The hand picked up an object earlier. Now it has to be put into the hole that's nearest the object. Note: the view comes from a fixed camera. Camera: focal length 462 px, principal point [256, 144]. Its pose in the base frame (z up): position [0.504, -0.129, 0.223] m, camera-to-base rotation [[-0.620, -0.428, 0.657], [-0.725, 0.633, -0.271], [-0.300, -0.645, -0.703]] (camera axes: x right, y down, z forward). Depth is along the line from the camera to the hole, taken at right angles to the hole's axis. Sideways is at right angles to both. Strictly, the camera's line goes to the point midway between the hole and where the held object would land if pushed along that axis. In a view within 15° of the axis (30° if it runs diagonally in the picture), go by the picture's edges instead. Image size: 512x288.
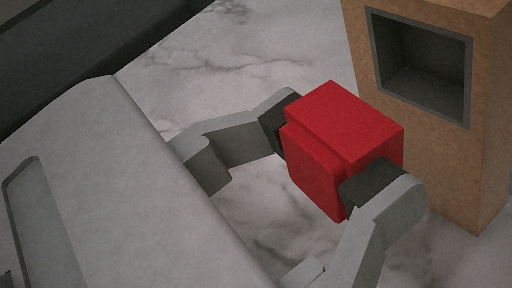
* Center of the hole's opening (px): [417, 68]
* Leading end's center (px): [366, 137]
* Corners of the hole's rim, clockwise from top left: [370, 12], [465, 41], [463, 123], [381, 87]
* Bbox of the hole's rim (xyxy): [370, 12, 465, 123]
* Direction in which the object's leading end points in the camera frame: [0.82, -0.51, 0.26]
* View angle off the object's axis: 62.9 deg
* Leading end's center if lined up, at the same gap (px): [358, 122]
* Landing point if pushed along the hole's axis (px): [423, 83]
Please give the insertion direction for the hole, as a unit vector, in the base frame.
[0.00, -1.00, 0.00]
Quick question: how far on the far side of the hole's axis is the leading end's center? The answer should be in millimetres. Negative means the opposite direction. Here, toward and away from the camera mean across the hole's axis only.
3.7
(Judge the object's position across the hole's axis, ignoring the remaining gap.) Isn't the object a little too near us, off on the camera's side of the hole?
No
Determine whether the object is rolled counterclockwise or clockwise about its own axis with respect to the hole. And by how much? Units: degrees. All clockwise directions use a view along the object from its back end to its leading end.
2.1 deg clockwise
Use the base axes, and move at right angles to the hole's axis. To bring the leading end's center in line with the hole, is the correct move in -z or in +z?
+z
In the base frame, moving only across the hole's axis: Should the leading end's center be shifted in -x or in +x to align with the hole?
+x
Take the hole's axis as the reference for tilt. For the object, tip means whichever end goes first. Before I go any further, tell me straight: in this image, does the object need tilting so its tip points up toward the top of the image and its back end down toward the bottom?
Yes
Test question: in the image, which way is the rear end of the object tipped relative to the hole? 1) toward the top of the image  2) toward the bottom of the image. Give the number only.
1
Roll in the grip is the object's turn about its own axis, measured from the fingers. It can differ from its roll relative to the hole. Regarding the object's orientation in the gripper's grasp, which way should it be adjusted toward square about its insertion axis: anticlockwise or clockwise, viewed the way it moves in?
Anticlockwise
